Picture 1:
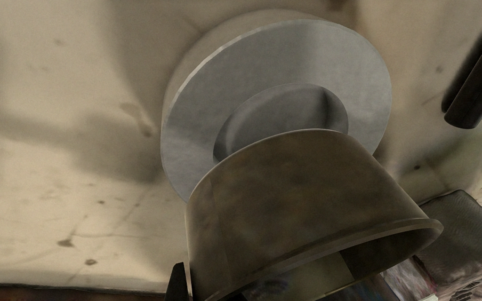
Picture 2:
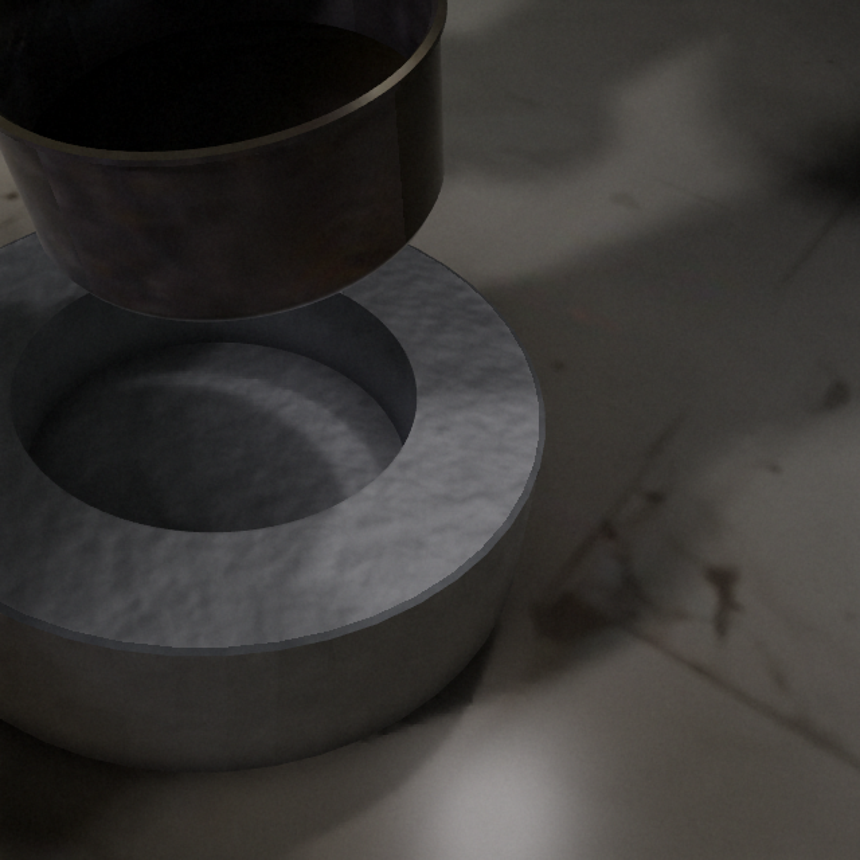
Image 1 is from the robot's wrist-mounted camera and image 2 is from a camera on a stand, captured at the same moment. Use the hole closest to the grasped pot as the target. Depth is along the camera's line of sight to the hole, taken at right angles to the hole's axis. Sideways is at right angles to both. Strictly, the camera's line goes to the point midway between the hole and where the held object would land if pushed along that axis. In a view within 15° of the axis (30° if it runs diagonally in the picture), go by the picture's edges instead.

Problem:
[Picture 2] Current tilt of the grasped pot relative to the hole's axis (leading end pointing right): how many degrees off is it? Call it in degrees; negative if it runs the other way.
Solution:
+10

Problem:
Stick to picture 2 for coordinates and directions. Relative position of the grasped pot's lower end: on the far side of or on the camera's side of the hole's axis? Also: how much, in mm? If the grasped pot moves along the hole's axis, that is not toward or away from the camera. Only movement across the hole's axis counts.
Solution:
17.6 mm to the far side

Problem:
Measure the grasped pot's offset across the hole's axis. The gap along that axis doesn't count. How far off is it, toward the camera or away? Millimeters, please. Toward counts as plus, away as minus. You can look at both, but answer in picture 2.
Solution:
-17.6 mm

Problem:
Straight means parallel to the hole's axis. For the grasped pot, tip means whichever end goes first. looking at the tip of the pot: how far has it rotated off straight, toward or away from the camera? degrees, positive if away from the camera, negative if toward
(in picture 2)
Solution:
+4°

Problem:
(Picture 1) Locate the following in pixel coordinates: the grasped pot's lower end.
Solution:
(275, 192)

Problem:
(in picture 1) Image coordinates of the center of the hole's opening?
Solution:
(282, 150)

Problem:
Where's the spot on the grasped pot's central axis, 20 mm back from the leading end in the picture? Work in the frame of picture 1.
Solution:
(294, 235)

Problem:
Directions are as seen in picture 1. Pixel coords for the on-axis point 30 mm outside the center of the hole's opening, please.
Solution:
(304, 187)

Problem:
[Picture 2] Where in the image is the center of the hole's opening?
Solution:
(218, 383)

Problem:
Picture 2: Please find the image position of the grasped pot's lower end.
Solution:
(243, 191)

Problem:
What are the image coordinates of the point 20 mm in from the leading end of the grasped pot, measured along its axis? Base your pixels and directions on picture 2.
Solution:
(224, 104)

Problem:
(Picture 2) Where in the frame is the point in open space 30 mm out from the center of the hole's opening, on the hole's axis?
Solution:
(216, 264)

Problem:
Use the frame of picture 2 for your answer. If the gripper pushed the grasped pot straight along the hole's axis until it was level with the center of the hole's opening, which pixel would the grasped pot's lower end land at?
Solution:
(243, 328)

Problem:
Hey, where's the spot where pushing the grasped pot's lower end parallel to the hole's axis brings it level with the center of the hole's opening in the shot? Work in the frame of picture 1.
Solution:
(254, 146)

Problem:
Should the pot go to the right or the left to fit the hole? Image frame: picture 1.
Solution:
It should go to the right.

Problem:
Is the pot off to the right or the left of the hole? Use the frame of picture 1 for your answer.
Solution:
It's off to the left.

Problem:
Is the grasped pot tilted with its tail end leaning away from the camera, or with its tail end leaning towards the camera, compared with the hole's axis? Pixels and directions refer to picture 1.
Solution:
away

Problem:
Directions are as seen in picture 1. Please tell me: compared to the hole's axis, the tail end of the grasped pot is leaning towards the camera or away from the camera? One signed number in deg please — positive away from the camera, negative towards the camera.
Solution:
+11
